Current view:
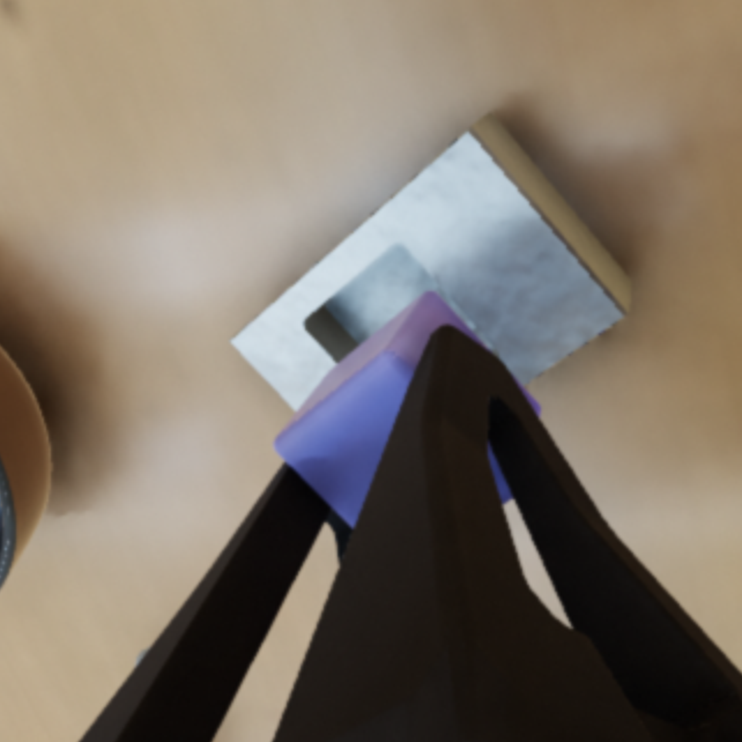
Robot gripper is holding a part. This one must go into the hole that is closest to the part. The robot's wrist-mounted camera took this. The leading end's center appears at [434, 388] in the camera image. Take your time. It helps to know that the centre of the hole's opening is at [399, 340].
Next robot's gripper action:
Shift the part 11 mm left and 1 mm up in the image. Then push it straight in.
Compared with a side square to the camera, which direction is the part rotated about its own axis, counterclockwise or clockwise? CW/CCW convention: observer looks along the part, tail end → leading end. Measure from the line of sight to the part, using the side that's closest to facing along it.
Clockwise
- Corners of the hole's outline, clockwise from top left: [299, 323], [398, 239], [504, 358], [400, 432]
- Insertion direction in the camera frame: [0.20, -0.35, 0.91]
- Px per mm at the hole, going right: 4.7
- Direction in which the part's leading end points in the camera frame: [0.19, -0.35, 0.92]
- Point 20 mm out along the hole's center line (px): [366, 386]
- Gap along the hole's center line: 16 mm
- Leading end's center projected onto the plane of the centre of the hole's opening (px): [454, 351]
